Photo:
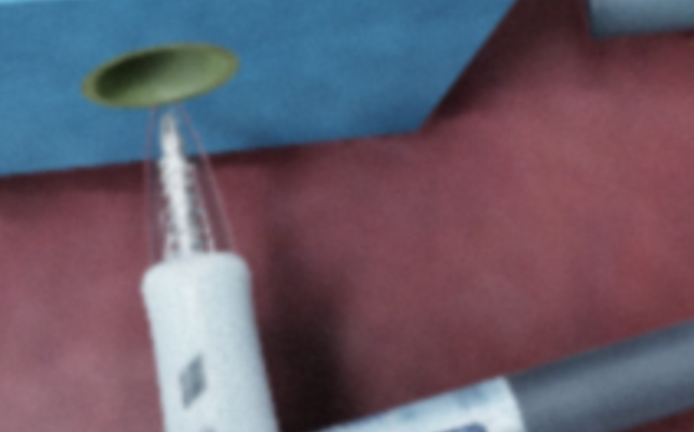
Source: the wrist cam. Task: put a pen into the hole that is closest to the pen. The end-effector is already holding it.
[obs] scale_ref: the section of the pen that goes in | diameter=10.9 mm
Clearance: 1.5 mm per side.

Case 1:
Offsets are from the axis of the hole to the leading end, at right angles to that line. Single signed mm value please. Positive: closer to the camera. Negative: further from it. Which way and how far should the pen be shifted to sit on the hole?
4.6
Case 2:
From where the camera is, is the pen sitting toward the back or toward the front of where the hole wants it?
back
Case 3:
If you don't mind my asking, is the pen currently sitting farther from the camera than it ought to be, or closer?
farther
